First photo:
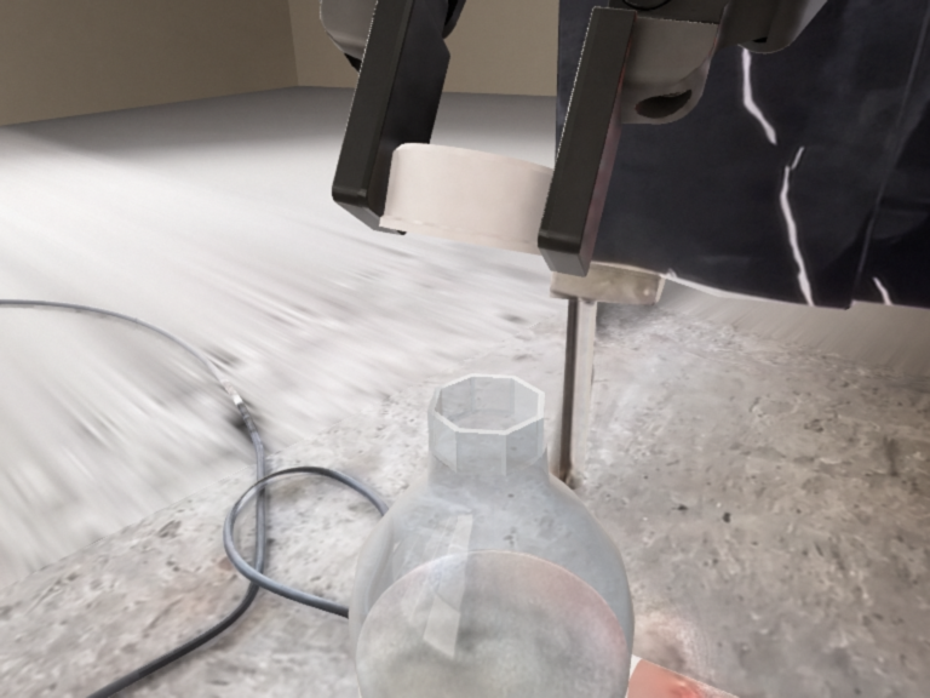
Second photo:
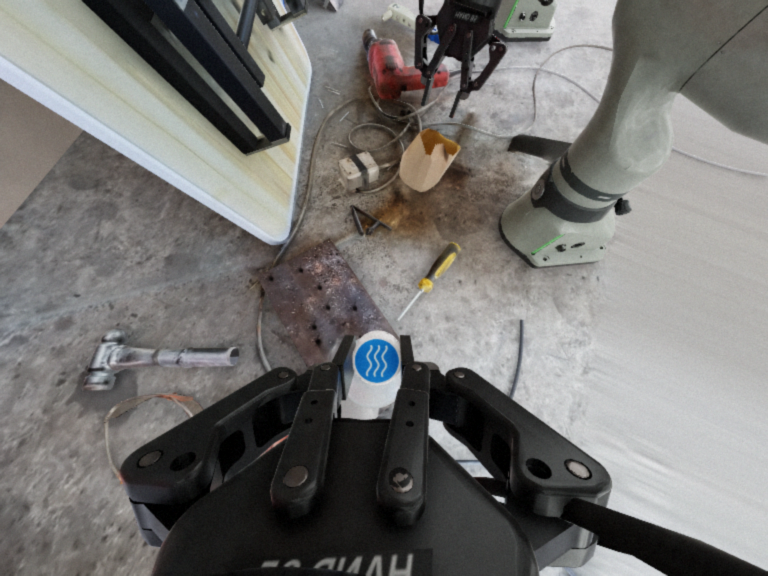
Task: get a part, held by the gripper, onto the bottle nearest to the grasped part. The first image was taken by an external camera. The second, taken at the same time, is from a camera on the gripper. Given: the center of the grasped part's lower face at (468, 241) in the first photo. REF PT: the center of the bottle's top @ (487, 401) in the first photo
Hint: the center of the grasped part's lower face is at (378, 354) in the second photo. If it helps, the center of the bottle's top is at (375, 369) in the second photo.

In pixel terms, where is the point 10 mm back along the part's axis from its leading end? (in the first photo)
(478, 184)

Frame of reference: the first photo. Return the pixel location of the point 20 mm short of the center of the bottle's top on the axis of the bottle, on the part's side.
(486, 316)

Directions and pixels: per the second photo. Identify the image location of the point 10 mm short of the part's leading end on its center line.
(377, 358)

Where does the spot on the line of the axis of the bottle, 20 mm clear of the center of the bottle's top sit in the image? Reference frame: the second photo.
(376, 369)

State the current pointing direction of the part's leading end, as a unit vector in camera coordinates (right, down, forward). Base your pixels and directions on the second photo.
[0.04, -0.01, 1.00]

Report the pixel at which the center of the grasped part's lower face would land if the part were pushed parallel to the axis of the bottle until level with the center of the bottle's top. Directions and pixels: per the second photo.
(376, 357)

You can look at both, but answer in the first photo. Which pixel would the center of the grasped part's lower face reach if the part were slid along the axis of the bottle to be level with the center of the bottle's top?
(471, 423)

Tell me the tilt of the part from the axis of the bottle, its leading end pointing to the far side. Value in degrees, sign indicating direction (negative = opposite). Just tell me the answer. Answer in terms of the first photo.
-17

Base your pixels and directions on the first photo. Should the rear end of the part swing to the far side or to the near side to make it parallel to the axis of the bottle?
Near side

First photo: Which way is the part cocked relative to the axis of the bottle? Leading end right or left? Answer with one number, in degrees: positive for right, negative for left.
-11

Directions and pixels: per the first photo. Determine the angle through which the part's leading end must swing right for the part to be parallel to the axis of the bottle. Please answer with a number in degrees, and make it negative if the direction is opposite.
11

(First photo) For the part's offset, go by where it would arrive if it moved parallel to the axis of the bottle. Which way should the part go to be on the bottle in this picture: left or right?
right

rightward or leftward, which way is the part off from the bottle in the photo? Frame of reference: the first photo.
leftward

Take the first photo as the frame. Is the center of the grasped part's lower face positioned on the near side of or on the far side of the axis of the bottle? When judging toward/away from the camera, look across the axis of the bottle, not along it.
Near side

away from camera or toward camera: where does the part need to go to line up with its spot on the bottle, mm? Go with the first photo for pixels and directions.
away from camera, 8.5 mm

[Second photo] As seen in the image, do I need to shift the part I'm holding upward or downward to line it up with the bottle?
downward

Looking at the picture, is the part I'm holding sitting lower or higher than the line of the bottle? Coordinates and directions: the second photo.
higher
